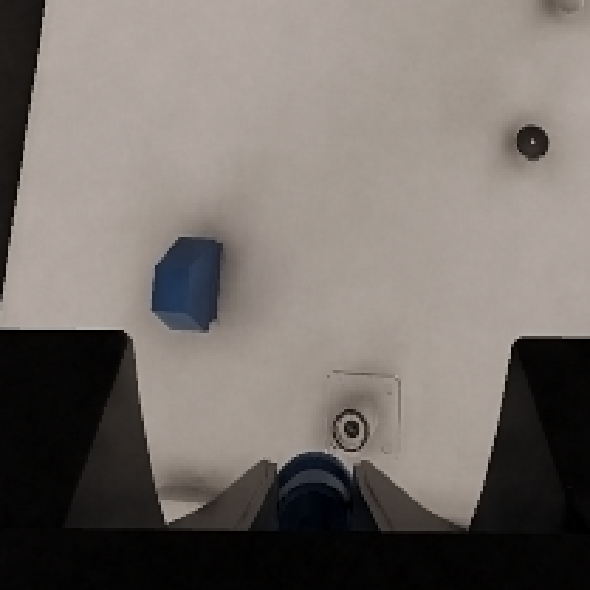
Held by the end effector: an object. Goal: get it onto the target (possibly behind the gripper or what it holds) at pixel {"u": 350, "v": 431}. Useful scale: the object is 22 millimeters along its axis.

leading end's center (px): (314, 502)
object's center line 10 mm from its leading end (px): (313, 523)
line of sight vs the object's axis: 15°
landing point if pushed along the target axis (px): (377, 414)
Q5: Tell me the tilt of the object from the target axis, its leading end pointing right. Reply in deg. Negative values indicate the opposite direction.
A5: -12
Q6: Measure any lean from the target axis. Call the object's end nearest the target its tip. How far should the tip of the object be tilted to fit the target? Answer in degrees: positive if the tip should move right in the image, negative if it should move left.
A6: +12°
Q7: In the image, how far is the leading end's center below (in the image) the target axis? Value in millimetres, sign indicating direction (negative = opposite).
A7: -3.5
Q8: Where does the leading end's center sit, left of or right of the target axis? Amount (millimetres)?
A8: 6.3 mm right
